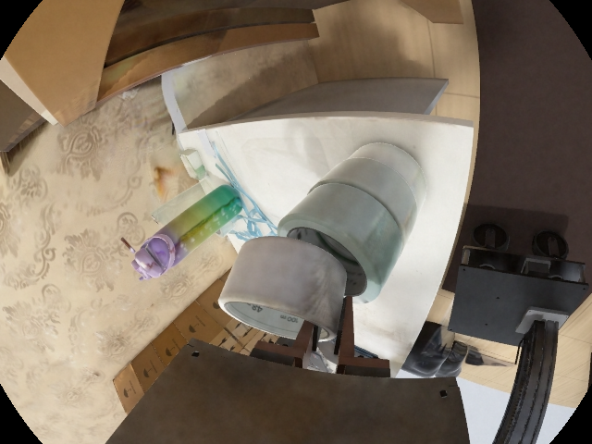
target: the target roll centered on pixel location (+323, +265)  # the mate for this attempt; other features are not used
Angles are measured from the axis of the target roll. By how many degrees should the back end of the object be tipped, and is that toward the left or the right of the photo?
22.8°, toward the left.
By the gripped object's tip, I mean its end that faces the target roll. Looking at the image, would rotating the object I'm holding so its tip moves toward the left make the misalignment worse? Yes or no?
Yes
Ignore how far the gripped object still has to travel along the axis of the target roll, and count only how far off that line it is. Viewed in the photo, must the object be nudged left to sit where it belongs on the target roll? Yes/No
No
